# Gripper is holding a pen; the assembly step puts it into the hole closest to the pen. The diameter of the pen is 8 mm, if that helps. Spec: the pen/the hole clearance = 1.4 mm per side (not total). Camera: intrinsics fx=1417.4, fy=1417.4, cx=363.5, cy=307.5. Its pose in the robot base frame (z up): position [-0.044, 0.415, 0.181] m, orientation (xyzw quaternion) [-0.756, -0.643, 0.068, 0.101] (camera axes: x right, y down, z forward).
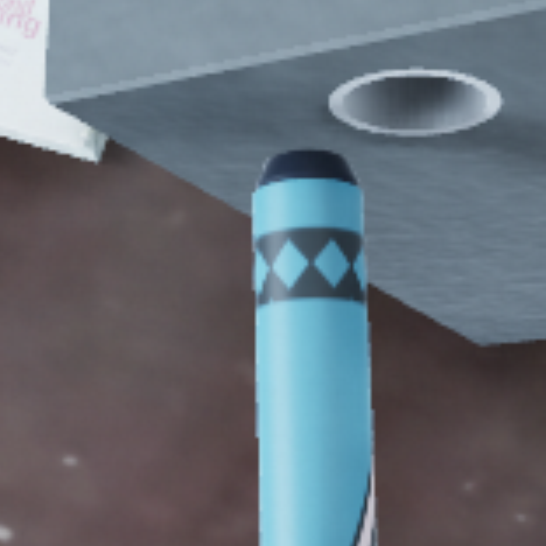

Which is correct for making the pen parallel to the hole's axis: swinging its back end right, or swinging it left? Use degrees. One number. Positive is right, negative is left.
-2
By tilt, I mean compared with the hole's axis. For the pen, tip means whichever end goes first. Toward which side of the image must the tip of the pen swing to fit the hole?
Right
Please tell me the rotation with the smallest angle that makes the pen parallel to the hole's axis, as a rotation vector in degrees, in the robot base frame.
[0, -2, -2]
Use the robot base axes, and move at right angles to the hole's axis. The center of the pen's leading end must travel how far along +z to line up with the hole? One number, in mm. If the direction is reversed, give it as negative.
0.5
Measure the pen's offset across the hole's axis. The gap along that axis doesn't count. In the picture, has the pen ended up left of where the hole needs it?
Yes
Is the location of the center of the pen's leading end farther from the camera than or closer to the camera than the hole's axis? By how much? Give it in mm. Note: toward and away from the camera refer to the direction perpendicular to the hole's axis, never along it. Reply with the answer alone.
Farther, 0.3 mm
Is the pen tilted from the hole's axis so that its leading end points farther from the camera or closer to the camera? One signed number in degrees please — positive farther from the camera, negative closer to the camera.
-2
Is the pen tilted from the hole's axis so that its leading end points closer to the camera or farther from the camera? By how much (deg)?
Closer, 2°
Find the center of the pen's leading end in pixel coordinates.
[306, 155]
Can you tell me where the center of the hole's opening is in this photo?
[414, 104]
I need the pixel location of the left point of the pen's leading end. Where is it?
[259, 157]
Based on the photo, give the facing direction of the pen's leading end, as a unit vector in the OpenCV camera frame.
[-0.04, -0.98, 0.21]
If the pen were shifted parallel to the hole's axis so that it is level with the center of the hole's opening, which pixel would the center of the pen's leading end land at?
[307, 105]
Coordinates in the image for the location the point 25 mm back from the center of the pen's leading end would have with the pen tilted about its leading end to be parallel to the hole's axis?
[302, 497]
